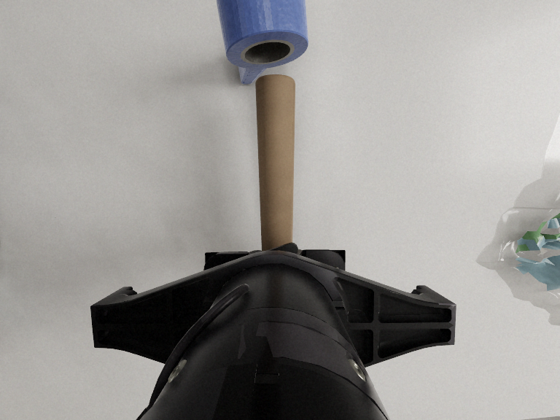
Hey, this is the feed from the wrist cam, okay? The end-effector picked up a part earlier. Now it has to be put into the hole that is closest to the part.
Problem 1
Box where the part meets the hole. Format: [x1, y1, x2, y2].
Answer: [120, 0, 380, 260]
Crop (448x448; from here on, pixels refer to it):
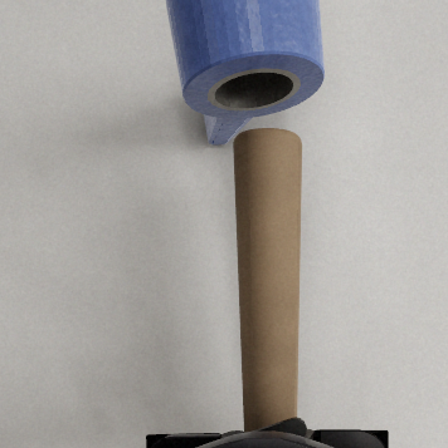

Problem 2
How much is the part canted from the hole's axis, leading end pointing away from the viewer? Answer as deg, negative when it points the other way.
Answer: 0

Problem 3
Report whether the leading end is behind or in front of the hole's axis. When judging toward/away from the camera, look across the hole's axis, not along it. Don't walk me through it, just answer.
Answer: behind

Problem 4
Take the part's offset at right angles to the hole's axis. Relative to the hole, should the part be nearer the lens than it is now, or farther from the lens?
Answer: Nearer

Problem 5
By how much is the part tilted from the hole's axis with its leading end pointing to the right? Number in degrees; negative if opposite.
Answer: 7

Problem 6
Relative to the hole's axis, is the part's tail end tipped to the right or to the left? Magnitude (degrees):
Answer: 7 degrees left
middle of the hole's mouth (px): [254, 92]
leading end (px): [267, 136]
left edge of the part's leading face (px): [233, 136]
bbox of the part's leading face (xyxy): [233, 125, 301, 145]
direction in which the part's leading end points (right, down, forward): [0.00, -0.95, -0.32]
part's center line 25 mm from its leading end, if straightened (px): [276, 208]
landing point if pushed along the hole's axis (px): [263, 100]
